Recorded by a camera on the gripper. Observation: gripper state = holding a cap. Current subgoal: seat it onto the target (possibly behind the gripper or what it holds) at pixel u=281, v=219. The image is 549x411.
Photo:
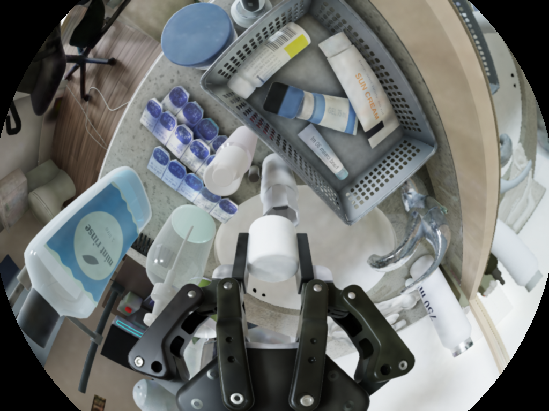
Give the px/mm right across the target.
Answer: 1.3
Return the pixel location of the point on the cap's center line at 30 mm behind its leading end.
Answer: [273, 264]
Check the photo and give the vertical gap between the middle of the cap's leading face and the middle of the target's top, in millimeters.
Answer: 6.8 mm
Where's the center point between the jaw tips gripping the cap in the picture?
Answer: [273, 241]
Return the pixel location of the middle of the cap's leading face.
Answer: [272, 231]
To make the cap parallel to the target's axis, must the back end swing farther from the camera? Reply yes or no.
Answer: No
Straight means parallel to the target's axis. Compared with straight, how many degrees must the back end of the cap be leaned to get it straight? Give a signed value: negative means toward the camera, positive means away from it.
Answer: -4.3°
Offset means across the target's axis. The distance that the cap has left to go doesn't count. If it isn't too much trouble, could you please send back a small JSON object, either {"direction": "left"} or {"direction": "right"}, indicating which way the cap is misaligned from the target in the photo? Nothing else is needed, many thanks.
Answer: {"direction": "left"}
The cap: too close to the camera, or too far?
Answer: Too far
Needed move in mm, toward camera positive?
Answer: 5.3 mm
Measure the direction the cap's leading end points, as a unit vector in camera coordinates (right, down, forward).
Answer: [-0.02, -0.59, 0.81]
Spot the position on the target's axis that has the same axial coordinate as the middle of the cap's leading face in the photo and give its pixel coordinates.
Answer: [282, 225]
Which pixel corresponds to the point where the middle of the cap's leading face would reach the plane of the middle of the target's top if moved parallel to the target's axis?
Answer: [272, 225]
